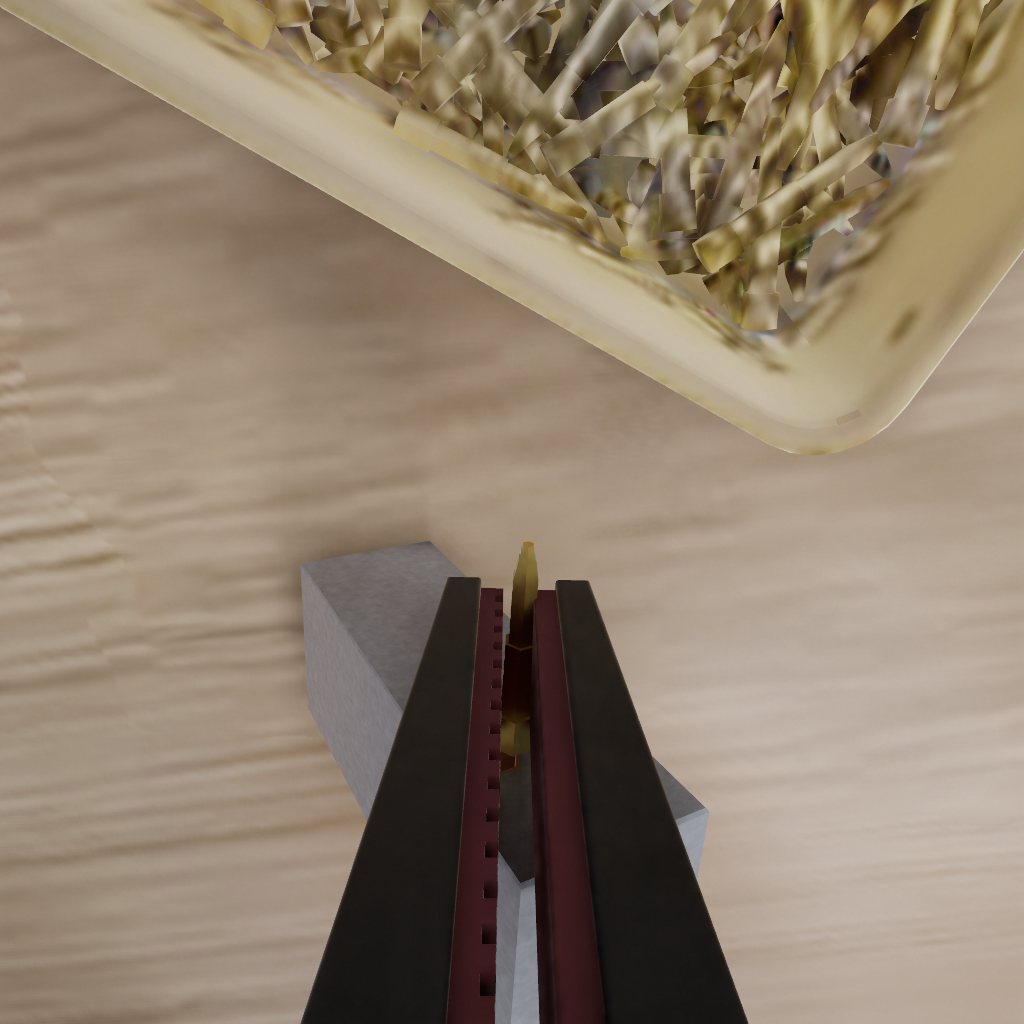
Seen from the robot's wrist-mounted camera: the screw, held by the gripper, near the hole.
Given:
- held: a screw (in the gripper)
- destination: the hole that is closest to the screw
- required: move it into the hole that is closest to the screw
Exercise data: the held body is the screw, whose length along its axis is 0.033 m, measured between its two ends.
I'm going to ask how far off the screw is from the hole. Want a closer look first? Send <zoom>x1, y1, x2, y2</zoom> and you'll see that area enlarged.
<zoom>400, 570, 660, 830</zoom>
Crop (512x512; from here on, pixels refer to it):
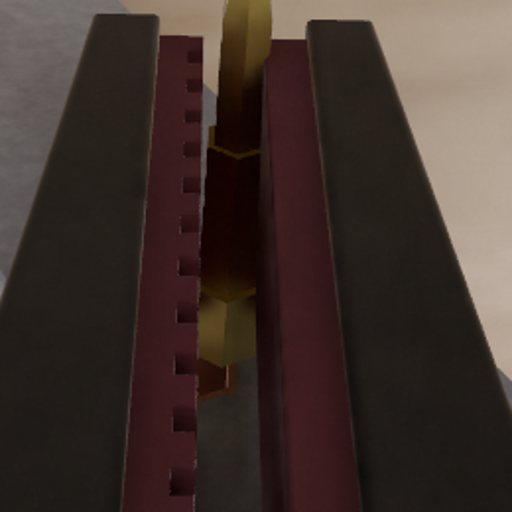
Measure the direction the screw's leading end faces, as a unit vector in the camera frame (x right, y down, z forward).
[-0.06, 0.89, 0.45]
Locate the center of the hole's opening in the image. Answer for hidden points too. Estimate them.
[185, 368]
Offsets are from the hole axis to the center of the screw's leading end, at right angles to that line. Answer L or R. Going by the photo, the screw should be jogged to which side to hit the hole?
L
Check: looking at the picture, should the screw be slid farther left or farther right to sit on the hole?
Farther left
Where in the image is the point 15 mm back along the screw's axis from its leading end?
[235, 173]
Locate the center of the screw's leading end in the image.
[222, 338]
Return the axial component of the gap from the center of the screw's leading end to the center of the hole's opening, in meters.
0.0027
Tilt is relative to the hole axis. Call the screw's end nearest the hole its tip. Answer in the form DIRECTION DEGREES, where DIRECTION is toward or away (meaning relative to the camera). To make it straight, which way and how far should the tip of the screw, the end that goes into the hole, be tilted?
toward 4
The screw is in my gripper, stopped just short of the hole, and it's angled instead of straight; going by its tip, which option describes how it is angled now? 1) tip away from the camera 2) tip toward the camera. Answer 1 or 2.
1
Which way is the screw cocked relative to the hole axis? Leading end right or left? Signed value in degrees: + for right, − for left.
-1
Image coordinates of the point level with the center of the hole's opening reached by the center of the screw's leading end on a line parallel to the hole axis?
[220, 367]
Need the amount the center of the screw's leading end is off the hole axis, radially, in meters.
0.0026
